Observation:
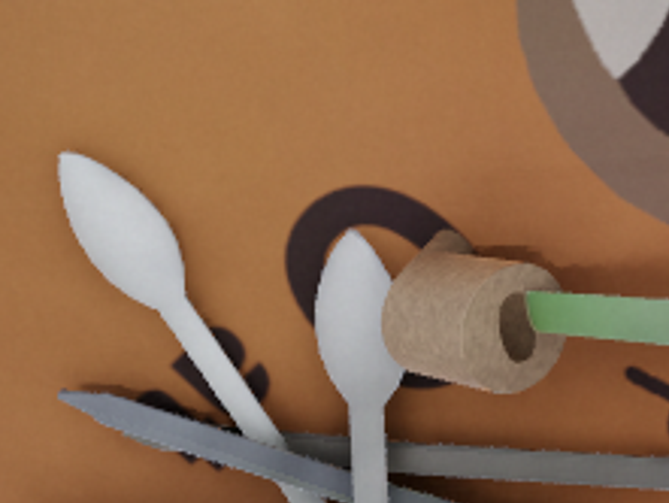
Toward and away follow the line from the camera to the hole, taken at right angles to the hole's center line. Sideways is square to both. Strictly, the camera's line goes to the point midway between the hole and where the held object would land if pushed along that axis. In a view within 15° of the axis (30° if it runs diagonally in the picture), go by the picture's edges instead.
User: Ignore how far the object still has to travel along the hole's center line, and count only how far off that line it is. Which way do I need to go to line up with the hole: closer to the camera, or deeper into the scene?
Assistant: Deeper into the scene.
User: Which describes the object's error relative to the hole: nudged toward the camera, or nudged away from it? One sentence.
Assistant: It's nudged toward the camera.
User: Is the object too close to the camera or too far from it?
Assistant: Too close
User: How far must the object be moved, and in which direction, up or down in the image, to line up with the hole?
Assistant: 3.7 mm down
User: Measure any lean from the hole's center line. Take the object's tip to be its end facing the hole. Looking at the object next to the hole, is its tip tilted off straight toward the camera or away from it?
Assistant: Its tip is tilted off away from the camera.
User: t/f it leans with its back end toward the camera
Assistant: true
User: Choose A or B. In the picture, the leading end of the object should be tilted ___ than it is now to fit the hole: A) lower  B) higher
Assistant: B
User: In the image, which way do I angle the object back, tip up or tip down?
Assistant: Tip up
